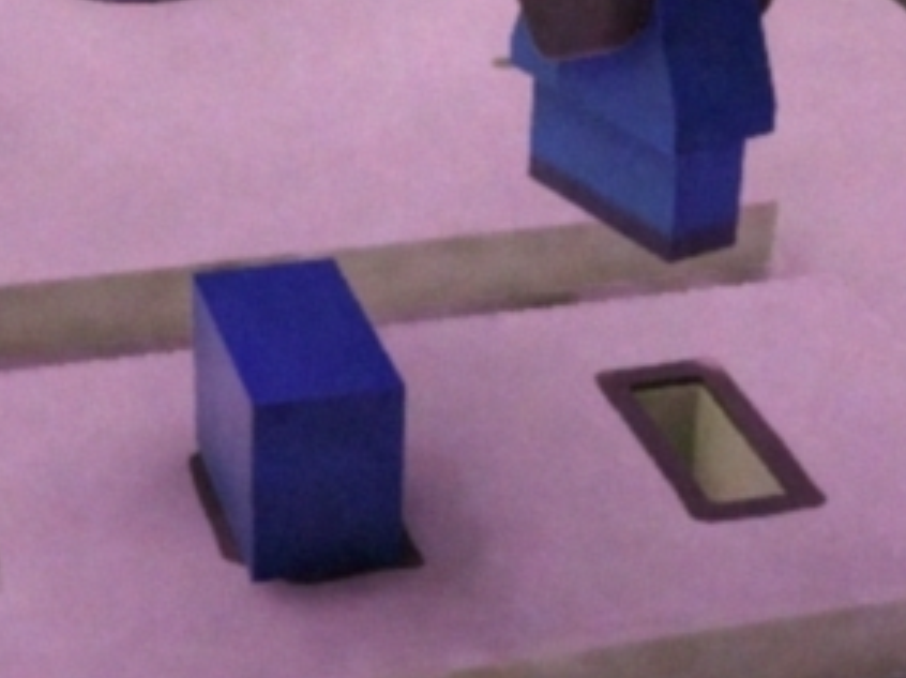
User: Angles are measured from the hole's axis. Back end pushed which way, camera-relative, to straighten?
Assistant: Toward the camera.

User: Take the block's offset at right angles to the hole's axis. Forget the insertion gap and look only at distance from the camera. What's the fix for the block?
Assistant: Move it away from the camera.

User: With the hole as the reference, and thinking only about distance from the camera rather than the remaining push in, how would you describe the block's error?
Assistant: Closer to the camera than the target

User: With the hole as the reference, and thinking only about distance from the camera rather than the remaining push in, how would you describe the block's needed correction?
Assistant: Further from the camera

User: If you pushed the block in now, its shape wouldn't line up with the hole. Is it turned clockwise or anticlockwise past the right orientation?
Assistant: It's turned anticlockwise past it.

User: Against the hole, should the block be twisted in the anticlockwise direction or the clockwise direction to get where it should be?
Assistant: clockwise

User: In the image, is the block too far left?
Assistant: Yes

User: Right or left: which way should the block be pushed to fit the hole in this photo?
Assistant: It should be pushed to the right.

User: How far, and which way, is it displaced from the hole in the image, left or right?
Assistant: 8.2 mm left
